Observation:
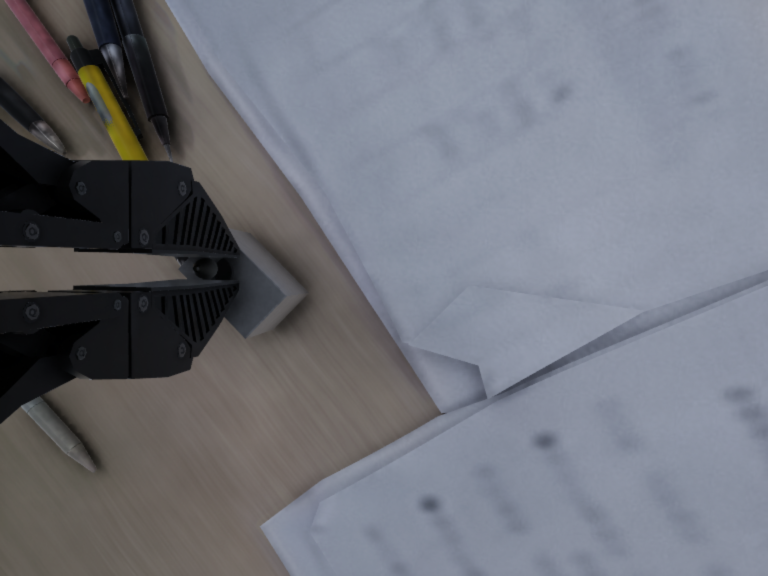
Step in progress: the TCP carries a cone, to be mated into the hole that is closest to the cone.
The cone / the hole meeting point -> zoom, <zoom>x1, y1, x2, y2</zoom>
<zoom>160, 220, 260, 320</zoom>
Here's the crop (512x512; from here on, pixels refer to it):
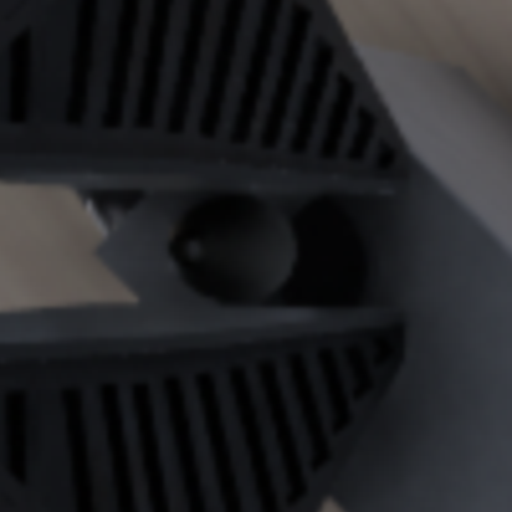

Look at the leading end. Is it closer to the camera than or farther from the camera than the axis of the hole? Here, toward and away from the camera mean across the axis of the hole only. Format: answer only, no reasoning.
farther

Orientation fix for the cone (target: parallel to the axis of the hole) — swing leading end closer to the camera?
yes

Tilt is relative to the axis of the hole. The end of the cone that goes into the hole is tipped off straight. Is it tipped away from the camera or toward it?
away

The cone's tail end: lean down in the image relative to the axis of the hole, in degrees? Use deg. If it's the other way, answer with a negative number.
1

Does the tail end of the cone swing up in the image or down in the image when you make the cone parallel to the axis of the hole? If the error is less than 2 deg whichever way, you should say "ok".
ok

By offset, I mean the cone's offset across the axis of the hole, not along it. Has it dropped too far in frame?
No

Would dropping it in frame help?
Yes
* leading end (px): (238, 248)
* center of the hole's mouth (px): (288, 267)
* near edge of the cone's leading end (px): (295, 249)
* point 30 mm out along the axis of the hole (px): (97, 265)
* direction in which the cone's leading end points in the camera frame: [-0.17, -0.04, 0.98]
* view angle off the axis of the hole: 26 deg
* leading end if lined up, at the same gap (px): (279, 267)
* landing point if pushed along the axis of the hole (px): (248, 249)
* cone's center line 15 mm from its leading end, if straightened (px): (146, 246)
